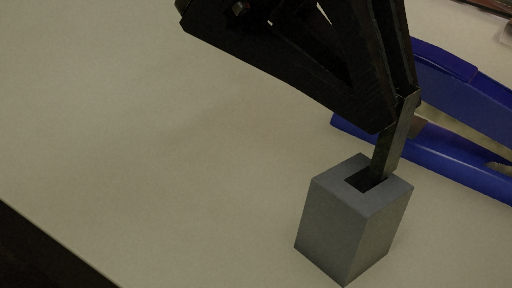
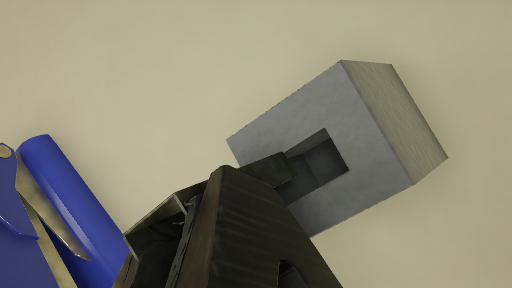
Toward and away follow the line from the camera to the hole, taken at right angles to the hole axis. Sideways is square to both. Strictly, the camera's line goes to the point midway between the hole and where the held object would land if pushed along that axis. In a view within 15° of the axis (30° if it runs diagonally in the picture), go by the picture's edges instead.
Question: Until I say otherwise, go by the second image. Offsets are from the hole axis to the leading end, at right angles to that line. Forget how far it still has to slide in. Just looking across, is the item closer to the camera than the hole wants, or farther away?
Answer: farther away
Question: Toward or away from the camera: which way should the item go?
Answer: Toward the camera
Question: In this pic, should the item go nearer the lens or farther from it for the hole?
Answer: Nearer
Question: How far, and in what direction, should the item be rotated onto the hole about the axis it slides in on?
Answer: 4 degrees clockwise
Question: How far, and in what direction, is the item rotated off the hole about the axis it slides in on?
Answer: 4 degrees counterclockwise
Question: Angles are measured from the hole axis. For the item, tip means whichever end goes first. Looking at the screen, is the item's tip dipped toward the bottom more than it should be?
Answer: No
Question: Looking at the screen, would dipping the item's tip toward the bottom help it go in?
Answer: Yes
